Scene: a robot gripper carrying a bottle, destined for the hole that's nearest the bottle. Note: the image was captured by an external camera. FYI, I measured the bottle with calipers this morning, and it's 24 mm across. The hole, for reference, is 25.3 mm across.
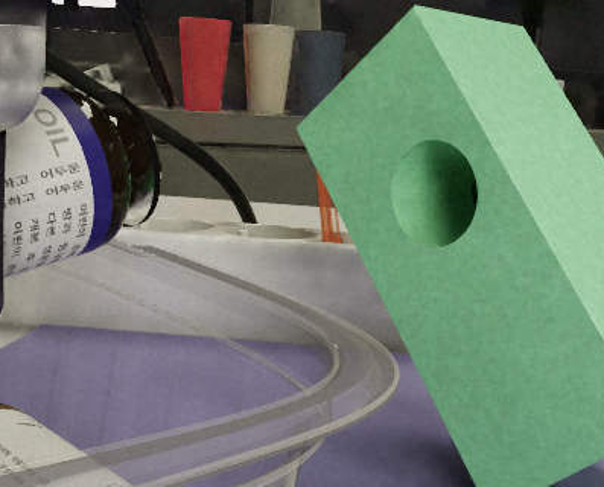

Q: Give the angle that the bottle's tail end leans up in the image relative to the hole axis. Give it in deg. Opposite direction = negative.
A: -11
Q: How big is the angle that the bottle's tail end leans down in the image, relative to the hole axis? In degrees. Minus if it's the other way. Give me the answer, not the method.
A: 11
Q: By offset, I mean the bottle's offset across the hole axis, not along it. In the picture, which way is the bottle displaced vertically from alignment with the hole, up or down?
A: Up
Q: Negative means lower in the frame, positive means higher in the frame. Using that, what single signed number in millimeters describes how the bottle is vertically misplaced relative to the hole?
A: +8.5 mm
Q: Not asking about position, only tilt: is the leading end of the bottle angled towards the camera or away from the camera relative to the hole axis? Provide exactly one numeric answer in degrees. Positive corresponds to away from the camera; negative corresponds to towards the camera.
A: -2
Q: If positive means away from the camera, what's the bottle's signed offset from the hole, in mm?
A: -12.5 mm
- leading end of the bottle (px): x=128, y=155
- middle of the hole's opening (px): x=432, y=193
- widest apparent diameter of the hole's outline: 107 px
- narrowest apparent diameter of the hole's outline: 86 px
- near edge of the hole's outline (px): x=477, y=193
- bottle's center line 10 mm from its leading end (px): x=69, y=170
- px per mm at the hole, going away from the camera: 3.4
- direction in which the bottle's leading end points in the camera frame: [0.65, -0.27, 0.72]
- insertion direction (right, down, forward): [0.64, -0.07, 0.76]
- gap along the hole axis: 91.6 mm
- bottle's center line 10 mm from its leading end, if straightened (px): x=68, y=156
